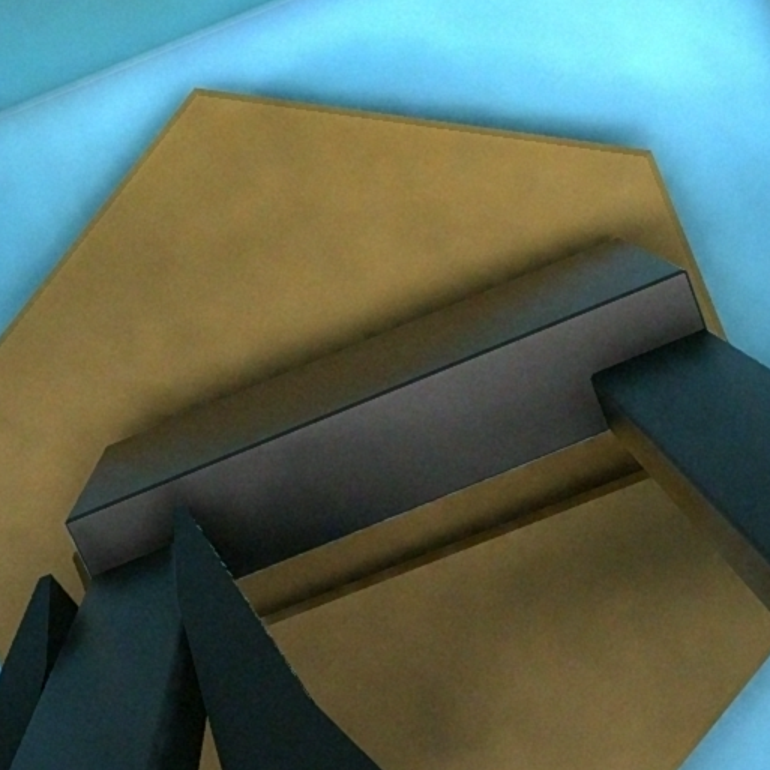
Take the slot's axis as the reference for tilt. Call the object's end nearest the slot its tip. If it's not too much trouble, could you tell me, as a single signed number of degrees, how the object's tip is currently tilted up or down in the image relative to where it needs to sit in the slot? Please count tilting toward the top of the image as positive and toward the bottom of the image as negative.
+13°
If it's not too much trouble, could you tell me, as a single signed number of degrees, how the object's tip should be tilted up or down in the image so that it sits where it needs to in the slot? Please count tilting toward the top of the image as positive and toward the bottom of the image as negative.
-13°
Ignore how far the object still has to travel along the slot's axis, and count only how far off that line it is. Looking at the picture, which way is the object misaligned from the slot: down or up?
Up
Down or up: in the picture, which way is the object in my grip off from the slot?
up
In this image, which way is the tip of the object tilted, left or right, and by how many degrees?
Left, 5 degrees
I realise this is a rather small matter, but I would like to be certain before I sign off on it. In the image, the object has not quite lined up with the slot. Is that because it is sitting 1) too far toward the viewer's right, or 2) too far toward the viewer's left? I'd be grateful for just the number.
1
